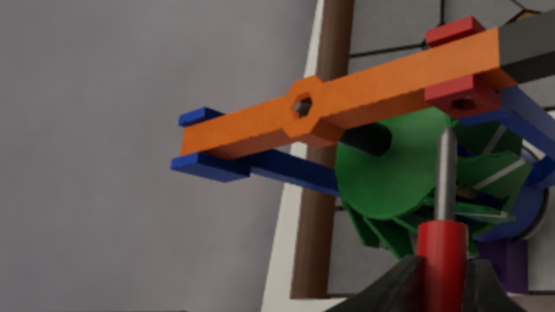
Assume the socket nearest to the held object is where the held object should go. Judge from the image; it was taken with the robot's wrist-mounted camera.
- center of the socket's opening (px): (463, 104)
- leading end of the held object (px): (447, 129)
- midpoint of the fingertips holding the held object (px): (442, 254)
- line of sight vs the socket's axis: 66°
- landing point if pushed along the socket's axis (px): (447, 103)
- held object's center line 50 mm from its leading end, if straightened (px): (447, 292)

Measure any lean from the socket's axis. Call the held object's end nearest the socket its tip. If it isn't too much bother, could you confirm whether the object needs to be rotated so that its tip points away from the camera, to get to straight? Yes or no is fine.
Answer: No

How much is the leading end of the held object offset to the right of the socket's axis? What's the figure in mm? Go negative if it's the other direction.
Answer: -5

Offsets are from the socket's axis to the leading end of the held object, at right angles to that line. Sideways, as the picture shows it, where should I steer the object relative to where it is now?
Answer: Further right

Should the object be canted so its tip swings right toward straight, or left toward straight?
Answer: Left

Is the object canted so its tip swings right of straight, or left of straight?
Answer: Right
